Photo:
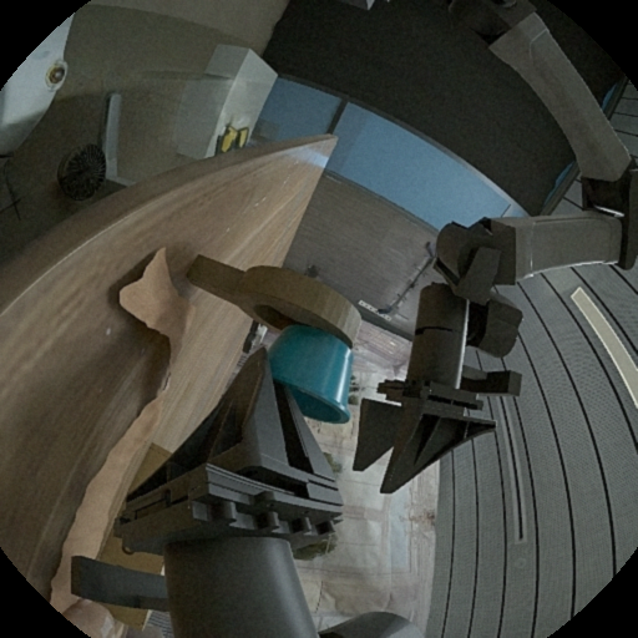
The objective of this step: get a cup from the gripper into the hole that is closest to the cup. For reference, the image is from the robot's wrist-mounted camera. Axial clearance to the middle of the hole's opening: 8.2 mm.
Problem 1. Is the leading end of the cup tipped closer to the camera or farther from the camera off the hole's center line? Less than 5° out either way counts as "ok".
farther
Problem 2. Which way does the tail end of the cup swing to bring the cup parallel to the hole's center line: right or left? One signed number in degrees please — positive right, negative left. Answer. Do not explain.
1
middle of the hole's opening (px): (291, 325)
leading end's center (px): (316, 347)
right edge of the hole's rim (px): (329, 341)
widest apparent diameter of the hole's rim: 84 px
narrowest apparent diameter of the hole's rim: 21 px
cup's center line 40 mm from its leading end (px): (295, 398)
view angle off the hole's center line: 76°
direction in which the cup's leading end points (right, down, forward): [0.34, -0.79, 0.51]
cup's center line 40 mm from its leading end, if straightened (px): (295, 400)
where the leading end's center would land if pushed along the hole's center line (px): (320, 337)
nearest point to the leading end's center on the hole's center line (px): (286, 335)
